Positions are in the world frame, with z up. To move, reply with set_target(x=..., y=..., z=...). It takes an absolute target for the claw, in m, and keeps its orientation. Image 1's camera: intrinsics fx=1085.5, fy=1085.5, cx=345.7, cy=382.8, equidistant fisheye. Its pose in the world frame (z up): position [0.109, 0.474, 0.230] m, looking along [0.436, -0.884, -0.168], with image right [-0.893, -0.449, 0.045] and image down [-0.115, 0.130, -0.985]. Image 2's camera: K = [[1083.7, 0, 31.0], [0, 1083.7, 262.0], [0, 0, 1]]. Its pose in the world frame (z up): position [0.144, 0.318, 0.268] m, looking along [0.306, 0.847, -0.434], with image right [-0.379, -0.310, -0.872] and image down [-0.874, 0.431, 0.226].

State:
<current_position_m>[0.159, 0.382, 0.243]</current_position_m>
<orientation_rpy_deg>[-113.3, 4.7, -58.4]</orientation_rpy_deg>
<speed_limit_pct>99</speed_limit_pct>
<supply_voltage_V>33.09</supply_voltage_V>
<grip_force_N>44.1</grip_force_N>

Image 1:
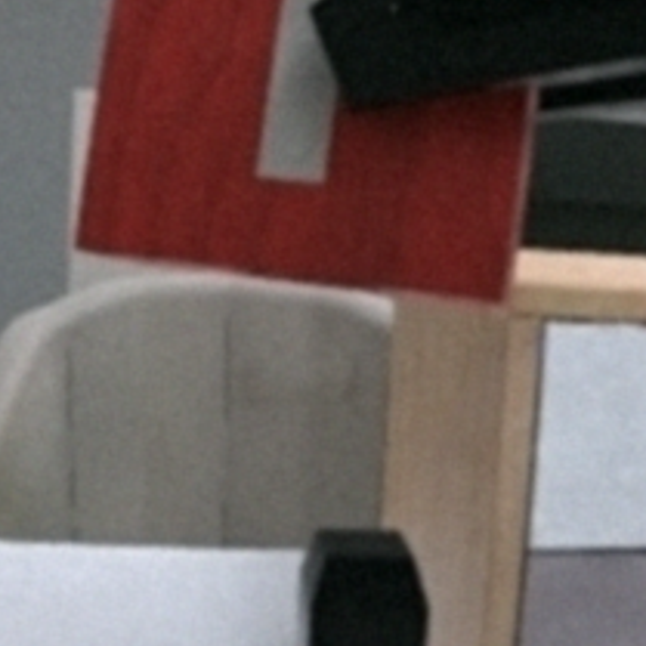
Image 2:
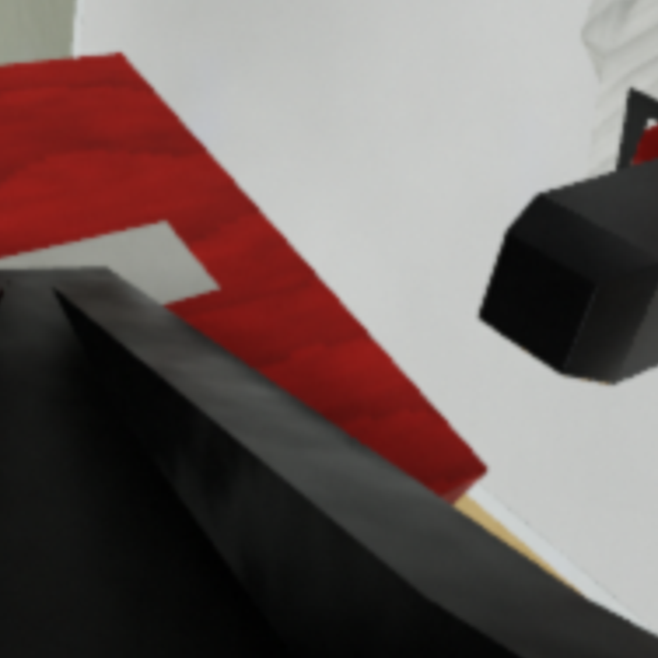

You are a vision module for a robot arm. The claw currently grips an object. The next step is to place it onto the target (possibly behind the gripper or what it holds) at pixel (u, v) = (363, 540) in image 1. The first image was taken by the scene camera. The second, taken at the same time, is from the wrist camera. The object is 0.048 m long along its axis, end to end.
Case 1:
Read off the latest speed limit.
99%
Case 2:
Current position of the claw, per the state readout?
[0.159, 0.382, 0.243]
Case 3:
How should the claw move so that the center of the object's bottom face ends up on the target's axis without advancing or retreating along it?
set_target(x=0.152, y=0.379, z=0.243)
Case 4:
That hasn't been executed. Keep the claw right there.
set_target(x=0.159, y=0.382, z=0.243)
